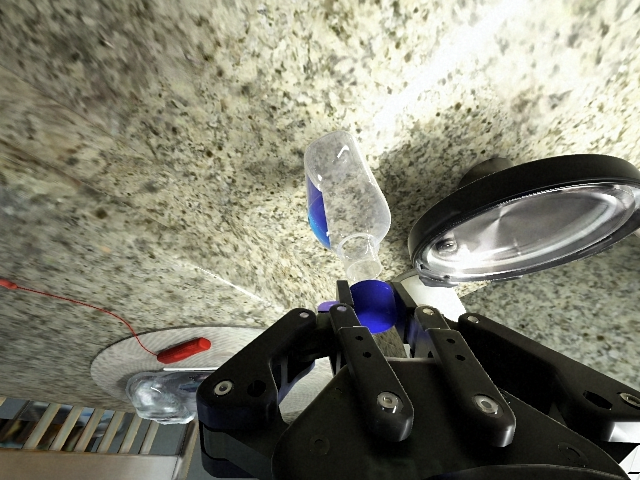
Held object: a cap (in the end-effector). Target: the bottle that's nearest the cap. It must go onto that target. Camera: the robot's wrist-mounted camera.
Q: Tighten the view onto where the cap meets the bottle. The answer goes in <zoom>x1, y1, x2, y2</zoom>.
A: <zoom>330, 240, 430, 340</zoom>
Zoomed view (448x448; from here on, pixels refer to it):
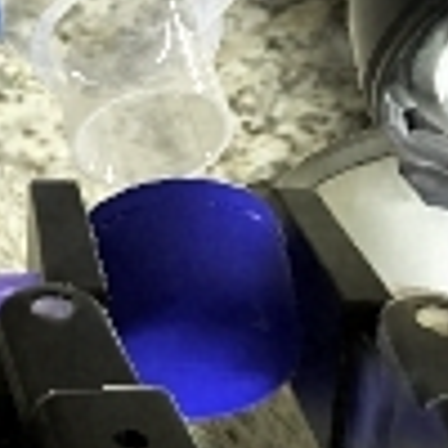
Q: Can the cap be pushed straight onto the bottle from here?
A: Not yet. Swing the cap's tail end 5.1 degrees right and 4.1 degrees farther from the camera, pivoting on its leading end. Shift the cap 0.6 mm right and 2.1 mm closer to the camera. Then push it straight on.
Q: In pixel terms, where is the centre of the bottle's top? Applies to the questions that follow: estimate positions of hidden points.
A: (150, 138)
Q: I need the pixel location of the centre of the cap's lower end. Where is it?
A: (174, 246)
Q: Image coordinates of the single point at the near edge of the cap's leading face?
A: (157, 178)
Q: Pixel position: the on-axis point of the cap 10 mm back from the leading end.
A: (183, 305)
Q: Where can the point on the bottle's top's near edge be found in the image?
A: (136, 85)
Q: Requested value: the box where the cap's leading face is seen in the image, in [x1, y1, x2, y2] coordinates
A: [69, 176, 282, 307]
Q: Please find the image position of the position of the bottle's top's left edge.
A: (69, 158)
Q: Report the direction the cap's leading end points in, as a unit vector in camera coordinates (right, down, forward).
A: [0.03, -0.64, 0.76]
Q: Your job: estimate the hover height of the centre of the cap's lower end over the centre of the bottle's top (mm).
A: 18.0
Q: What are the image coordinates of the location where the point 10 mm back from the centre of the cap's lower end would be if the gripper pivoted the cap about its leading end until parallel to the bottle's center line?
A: (191, 307)
